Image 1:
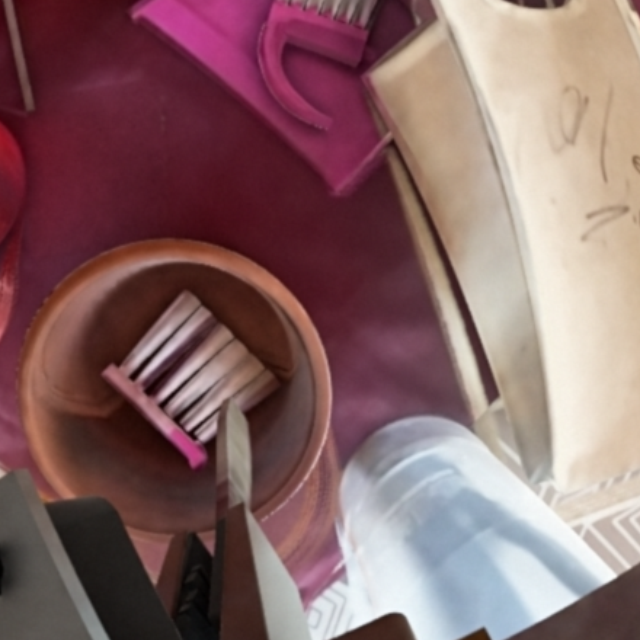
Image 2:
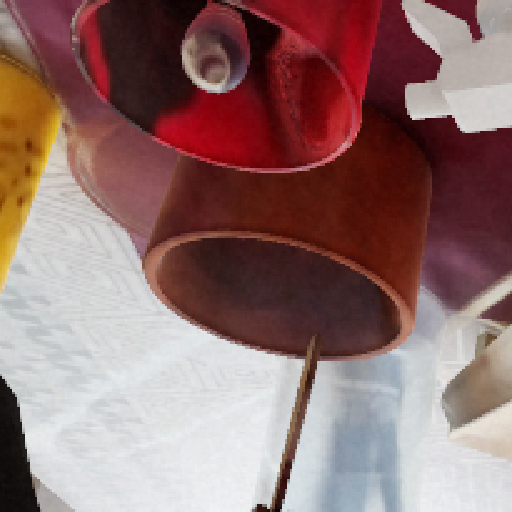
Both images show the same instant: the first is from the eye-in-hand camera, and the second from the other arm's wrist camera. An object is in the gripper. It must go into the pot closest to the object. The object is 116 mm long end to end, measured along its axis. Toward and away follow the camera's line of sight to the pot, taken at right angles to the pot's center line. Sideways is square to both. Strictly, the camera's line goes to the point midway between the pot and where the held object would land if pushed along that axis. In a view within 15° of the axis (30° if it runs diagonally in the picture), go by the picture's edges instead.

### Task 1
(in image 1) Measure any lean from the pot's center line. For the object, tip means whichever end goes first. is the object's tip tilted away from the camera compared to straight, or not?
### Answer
no
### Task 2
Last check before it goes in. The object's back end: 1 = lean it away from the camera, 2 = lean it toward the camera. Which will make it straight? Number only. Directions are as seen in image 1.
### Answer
2
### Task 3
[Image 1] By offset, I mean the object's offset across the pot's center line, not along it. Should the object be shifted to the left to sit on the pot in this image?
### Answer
Yes
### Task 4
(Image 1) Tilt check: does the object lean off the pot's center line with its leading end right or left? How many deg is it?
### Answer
2 degrees left
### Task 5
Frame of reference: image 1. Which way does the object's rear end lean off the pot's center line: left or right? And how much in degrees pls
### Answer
2 degrees right
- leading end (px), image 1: (235, 411)
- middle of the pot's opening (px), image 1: (167, 405)
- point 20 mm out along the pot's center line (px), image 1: (159, 421)
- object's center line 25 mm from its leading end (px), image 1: (235, 437)
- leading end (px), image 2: (316, 337)
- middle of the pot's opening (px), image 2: (281, 302)
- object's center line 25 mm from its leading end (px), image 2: (305, 383)
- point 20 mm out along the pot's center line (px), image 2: (273, 339)
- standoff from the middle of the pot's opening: 5.6 mm
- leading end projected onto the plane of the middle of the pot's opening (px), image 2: (319, 327)
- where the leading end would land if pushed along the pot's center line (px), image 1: (235, 407)
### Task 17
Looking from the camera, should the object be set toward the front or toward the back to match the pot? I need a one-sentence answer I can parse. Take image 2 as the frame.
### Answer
It should be set toward the front.
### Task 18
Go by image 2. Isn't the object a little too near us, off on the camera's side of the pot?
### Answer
No
